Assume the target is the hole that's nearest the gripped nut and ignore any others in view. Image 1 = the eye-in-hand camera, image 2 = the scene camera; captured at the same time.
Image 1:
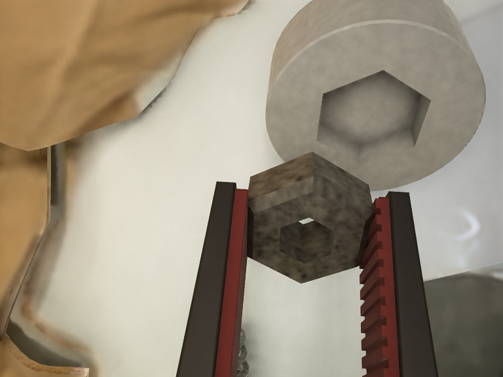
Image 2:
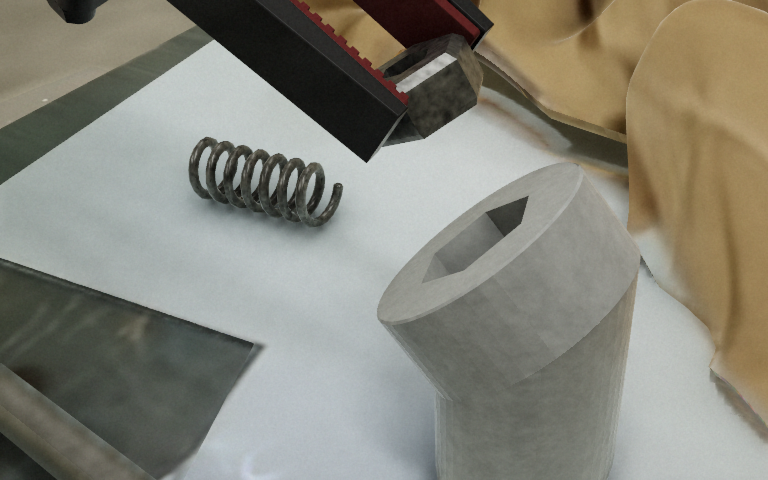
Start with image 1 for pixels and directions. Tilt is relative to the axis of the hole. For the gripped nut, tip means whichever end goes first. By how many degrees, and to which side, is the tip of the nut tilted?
2° to the left

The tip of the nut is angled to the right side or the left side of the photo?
It is angled to the left side.

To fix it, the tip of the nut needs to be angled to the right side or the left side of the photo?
It needs to be angled to the right side.

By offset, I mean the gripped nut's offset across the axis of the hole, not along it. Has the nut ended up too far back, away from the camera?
Yes

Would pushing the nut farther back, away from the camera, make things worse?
Yes

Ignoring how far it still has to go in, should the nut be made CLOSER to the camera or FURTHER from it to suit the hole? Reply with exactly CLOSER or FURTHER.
CLOSER

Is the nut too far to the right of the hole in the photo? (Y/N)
N

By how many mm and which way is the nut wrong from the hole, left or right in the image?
19.5 mm left

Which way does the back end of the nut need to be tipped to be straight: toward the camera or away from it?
The back end needs to be tipped away from the camera.
